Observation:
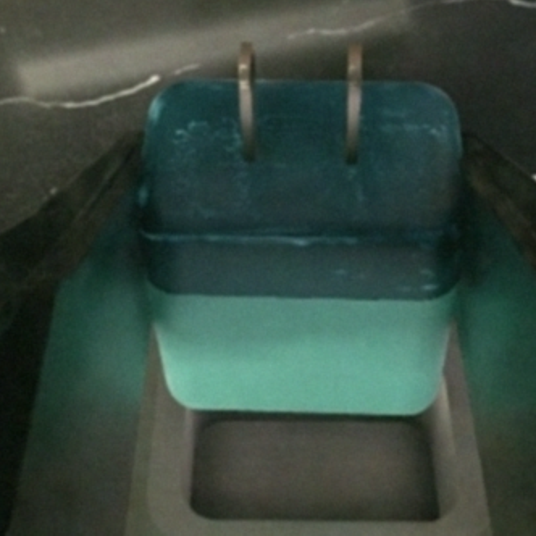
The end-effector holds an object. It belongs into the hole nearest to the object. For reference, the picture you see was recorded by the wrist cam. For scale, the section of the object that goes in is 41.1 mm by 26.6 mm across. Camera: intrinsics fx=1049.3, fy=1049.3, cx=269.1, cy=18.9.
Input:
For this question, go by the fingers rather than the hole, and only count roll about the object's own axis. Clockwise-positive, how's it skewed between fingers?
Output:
+2°
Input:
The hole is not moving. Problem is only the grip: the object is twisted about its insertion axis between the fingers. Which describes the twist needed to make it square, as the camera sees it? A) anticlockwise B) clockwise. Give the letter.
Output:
A
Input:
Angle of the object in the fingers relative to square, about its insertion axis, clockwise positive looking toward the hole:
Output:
+2°
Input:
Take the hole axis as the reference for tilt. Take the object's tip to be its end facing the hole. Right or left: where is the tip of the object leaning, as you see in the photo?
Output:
right
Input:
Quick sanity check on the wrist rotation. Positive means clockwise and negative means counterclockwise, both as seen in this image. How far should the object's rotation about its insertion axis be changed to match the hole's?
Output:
-2°
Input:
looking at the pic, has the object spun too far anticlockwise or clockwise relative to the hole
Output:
clockwise
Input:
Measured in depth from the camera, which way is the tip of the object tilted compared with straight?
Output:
Away from the camera
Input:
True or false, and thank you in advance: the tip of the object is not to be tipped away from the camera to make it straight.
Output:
True
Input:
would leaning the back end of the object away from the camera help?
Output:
yes
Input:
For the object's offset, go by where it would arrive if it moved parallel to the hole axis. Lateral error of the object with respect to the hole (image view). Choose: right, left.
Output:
Left
